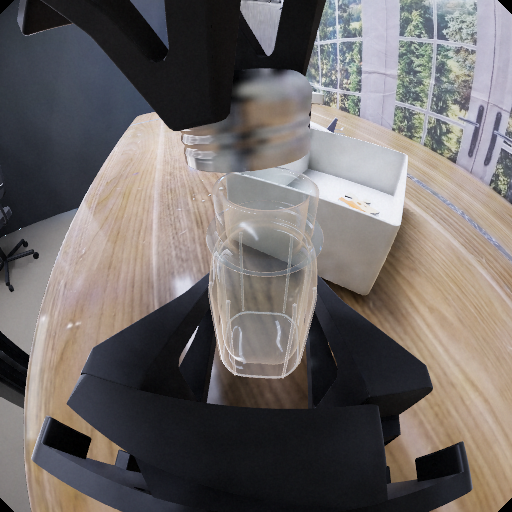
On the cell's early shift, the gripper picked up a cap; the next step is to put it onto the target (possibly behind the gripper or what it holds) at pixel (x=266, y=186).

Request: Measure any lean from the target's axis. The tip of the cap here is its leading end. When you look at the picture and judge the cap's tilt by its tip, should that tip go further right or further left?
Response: The tip should go further left.
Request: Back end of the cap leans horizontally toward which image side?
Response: Left
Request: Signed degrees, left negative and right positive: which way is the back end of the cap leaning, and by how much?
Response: -5°
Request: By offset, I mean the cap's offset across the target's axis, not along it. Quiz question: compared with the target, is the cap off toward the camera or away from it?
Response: Away from it
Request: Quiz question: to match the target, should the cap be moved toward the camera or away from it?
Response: Toward it
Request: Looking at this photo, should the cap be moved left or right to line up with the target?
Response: It should be moved right.
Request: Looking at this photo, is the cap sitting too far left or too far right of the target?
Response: It's sitting too far left.
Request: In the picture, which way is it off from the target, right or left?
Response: left
